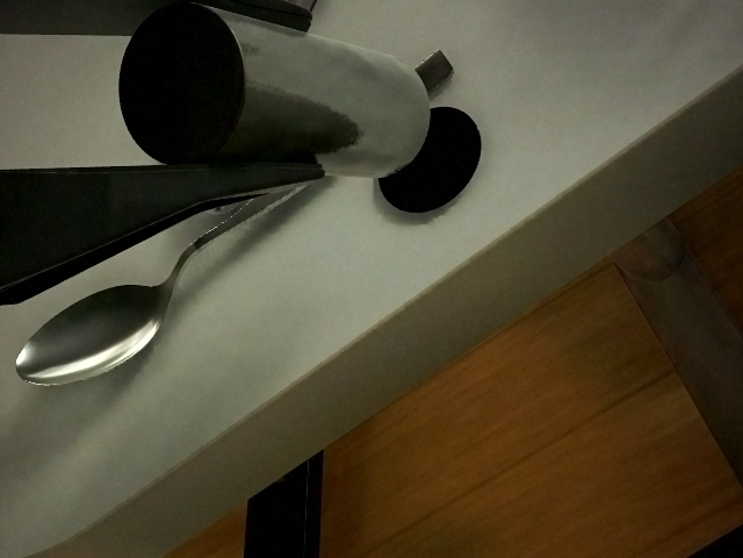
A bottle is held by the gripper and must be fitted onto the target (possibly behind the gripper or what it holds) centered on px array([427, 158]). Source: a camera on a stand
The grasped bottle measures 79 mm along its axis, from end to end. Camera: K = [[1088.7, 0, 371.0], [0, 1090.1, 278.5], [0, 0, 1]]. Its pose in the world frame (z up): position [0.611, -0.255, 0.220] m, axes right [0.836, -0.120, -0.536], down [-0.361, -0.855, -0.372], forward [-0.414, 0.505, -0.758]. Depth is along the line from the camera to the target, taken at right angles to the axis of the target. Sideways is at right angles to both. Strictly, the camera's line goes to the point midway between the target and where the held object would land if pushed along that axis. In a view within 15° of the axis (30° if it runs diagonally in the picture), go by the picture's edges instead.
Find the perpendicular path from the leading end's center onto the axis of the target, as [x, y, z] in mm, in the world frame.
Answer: [0.2, 2.0, 0.0]

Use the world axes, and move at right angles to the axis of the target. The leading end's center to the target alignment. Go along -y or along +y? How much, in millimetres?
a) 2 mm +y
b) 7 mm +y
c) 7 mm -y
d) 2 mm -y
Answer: a

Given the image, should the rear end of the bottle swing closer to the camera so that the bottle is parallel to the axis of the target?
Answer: no

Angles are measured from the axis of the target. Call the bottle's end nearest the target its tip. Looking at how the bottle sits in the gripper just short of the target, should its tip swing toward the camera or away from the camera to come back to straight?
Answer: Its tip should swing 20° toward the camera.

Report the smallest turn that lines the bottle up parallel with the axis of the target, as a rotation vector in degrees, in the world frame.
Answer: [-25, 4, 0]

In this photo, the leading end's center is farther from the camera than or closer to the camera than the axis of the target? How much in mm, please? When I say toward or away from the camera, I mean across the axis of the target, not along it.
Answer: closer, 2 mm

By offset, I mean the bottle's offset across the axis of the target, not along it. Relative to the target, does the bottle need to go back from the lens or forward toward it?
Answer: Back from the lens, 2 mm.

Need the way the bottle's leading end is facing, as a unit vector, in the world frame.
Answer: [0.07, 0.42, -0.90]

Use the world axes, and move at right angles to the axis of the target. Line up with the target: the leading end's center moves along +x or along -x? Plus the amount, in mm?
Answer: 0 mm

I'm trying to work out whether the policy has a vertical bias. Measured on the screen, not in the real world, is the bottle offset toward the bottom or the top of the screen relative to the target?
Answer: Bottom

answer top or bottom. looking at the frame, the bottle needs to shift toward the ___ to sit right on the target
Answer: top

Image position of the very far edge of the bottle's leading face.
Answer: (331, 84)

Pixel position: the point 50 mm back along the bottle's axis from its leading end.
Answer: (263, 98)

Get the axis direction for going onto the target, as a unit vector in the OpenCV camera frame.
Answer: [0.54, 0.37, 0.76]

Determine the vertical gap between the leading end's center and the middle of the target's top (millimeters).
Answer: 28 mm

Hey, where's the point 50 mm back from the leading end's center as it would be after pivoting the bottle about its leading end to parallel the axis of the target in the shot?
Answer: (256, 8)

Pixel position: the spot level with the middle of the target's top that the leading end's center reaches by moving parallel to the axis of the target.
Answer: (427, 164)

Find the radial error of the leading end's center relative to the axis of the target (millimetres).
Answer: 2 mm
